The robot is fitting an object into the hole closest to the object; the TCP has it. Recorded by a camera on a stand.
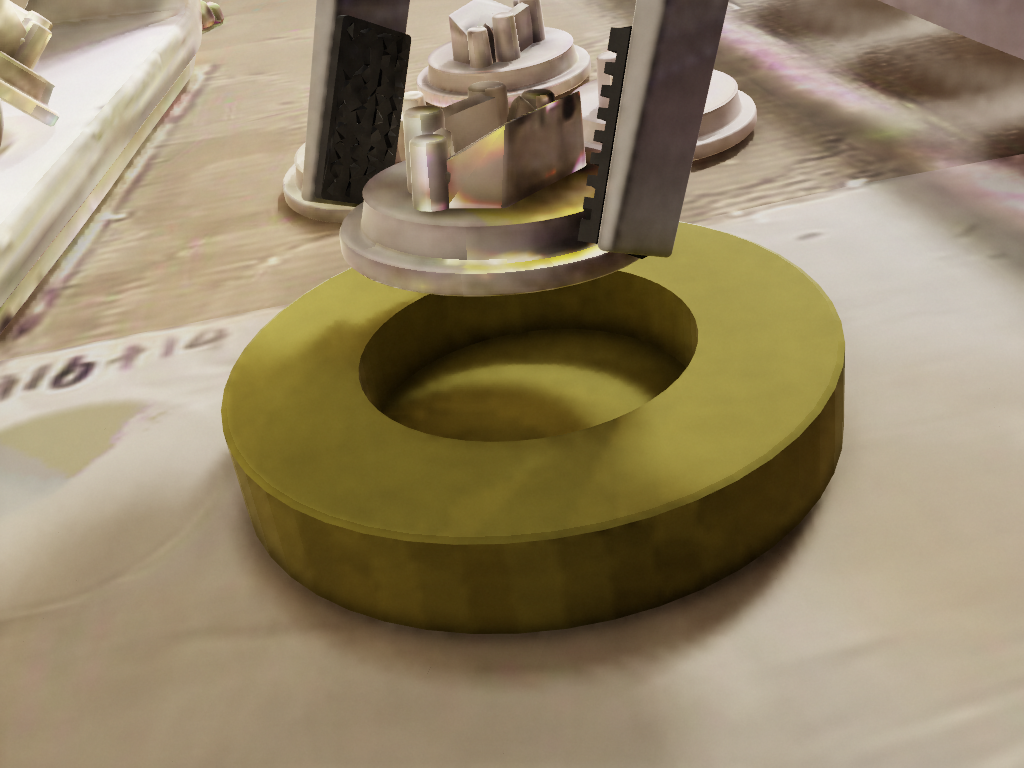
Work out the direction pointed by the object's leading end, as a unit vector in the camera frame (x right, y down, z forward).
[0.07, 0.89, 0.45]
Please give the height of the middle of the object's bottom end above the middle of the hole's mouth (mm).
19.6 mm
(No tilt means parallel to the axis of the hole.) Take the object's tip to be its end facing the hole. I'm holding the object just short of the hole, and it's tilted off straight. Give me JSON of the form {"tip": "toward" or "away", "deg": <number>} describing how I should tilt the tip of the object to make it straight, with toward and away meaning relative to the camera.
{"tip": "away", "deg": 4.9}
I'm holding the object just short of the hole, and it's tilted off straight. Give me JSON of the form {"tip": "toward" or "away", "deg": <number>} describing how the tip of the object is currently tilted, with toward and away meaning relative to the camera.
{"tip": "toward", "deg": 4.9}
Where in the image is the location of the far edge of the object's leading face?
(494, 186)
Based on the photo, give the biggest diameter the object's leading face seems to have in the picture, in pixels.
323 px
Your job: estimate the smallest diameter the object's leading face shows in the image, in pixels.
110 px
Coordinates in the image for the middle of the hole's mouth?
(526, 343)
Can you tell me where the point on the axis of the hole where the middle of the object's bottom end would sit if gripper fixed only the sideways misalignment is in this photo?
(514, 259)
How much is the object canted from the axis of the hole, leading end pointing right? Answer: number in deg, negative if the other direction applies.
-4.0
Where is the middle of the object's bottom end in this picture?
(502, 235)
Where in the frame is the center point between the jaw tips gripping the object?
(477, 223)
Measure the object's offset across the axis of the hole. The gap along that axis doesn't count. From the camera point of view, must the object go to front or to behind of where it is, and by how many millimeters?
To front, 12.5 mm
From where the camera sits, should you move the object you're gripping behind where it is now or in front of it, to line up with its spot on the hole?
In front
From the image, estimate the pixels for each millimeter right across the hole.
4.8
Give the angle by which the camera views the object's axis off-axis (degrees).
70.2°
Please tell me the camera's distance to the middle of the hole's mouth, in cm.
25.8 cm
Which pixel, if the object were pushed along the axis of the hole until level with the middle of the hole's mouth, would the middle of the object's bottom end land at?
(514, 316)
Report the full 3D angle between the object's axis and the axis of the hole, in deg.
6.3°
